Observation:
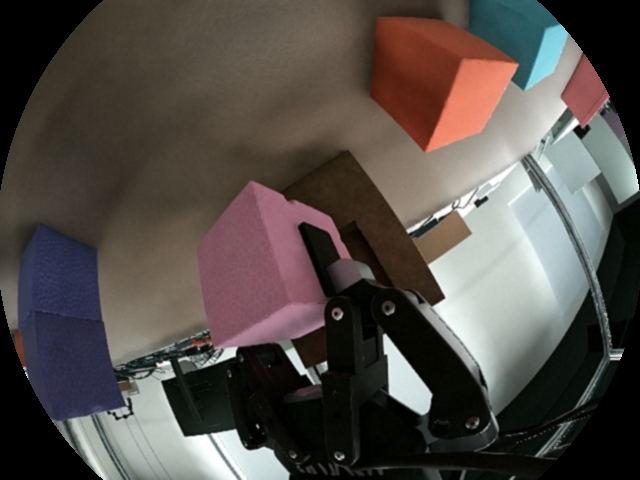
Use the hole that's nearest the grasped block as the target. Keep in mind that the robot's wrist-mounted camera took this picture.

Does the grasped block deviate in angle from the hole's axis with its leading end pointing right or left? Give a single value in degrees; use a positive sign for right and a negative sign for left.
19
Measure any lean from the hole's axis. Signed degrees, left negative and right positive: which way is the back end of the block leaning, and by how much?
-19°
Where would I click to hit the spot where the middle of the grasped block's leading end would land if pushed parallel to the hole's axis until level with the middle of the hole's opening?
(323, 280)
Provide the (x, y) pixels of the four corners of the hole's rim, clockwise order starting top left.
(287, 260), (355, 219), (397, 292), (322, 331)
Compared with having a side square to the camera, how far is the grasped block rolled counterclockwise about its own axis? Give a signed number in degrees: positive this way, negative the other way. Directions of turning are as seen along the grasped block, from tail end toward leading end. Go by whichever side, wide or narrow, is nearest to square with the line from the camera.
32
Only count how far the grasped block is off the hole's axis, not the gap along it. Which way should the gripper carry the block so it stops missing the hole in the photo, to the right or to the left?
It should carry it to the right.
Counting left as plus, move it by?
-12.2 mm
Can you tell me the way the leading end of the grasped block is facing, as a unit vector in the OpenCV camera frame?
[0.58, 0.18, 0.79]
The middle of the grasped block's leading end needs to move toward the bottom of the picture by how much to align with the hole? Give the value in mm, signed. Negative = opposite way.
-3.0
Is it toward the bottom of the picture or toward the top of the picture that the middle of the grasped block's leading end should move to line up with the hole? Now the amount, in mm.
Up, 3.0 mm
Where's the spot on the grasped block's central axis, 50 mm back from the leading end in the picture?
(250, 273)
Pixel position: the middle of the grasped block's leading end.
(314, 279)
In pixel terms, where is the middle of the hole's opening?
(339, 276)
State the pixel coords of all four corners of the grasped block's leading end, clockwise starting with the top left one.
(272, 263), (330, 215), (373, 300), (298, 337)
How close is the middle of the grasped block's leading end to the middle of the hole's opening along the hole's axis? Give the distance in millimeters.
Unclear when looking along the axis: roughly 9 to 26 mm. A look from the side would help.
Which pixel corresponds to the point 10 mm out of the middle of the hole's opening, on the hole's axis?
(336, 275)
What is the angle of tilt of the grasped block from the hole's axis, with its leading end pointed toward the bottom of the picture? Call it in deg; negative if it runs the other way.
0
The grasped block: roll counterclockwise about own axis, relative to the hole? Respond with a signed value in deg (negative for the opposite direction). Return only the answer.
-1
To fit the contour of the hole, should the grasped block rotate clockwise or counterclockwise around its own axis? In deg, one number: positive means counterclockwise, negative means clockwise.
1
